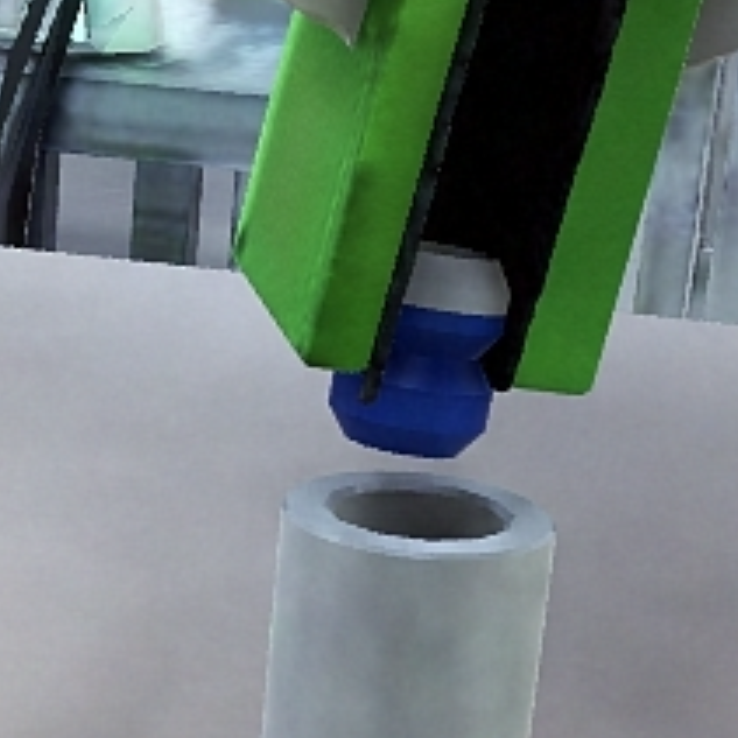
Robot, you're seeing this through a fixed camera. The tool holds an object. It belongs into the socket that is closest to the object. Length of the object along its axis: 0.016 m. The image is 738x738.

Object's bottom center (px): [400, 444]
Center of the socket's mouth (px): [418, 510]
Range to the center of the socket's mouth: 19.9 cm
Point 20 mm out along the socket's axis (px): [445, 263]
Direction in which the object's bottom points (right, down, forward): [-0.16, 0.95, 0.28]
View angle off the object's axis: 80 degrees
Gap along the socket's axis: 4 mm
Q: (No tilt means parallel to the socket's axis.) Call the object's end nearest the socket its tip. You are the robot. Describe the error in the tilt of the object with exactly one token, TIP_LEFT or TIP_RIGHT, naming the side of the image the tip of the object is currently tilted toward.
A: TIP_LEFT
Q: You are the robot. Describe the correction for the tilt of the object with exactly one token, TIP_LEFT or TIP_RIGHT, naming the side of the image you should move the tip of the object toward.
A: TIP_RIGHT
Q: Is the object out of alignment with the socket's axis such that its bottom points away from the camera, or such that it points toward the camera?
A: Toward
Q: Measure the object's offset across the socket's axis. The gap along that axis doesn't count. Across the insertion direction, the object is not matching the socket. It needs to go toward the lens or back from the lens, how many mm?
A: Toward the lens, 5 mm.
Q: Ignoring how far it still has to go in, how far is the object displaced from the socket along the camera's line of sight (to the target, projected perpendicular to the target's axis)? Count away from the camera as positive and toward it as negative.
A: +5 mm
